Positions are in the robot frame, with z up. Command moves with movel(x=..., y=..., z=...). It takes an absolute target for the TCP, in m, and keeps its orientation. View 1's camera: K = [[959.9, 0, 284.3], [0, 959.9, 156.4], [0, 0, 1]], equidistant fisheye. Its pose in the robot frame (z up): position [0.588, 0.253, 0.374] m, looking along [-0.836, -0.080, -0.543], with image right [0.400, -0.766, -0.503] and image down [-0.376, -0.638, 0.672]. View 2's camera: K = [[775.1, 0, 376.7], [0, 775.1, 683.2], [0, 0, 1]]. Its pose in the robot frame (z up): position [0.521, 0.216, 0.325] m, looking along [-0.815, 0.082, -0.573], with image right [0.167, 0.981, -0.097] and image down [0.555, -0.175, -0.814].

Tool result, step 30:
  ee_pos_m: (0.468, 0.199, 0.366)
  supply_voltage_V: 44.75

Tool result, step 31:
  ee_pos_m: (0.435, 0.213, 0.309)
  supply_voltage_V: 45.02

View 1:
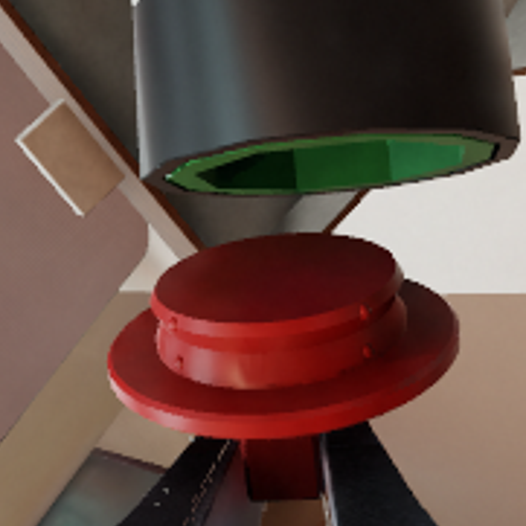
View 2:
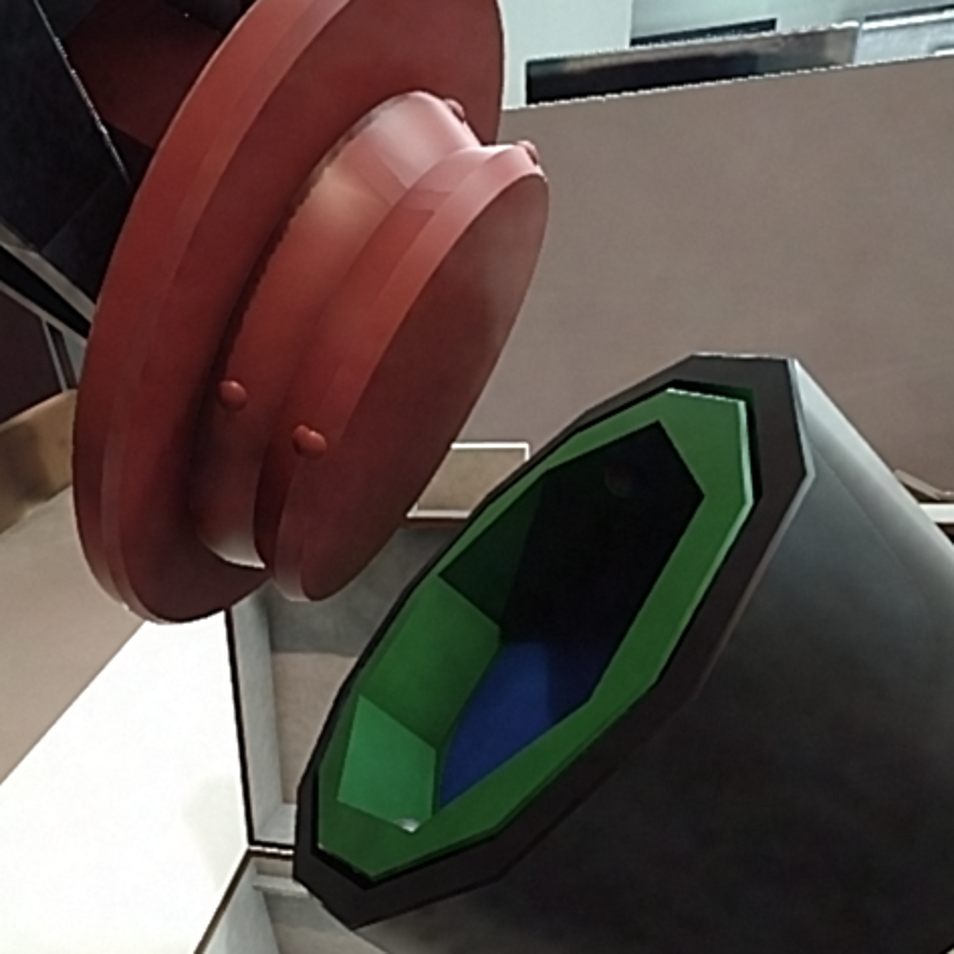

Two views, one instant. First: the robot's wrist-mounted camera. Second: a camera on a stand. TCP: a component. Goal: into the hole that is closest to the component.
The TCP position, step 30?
(0.468, 0.199, 0.366)
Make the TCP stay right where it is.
movel(x=0.435, y=0.213, z=0.309)
